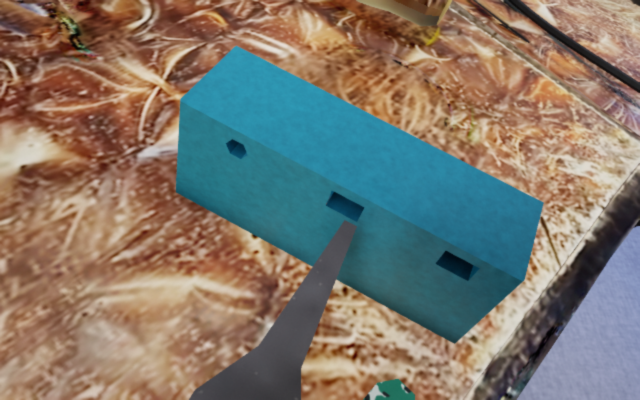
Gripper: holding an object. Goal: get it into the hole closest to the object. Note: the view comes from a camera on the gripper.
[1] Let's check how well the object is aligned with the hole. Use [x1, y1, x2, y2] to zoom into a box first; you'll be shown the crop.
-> [300, 170, 430, 300]
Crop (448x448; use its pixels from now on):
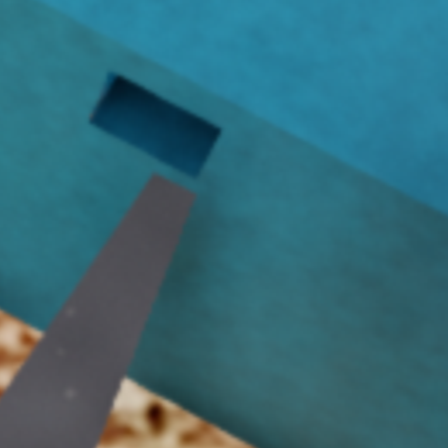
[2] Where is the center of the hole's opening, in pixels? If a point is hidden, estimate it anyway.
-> (153, 125)
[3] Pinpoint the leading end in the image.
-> (166, 202)
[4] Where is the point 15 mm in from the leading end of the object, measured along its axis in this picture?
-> (102, 324)
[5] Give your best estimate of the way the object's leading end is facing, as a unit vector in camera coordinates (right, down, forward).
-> [0.37, -0.61, 0.70]
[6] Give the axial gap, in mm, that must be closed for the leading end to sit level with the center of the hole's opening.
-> 7.0 mm
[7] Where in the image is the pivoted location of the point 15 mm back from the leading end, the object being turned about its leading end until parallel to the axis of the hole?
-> (94, 332)
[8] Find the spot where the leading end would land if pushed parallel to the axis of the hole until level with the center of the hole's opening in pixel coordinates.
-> (196, 146)
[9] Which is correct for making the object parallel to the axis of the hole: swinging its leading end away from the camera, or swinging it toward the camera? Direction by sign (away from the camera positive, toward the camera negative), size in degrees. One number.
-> -6
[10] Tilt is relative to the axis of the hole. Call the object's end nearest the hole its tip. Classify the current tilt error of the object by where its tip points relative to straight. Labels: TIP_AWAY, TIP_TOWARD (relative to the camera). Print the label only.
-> TIP_AWAY
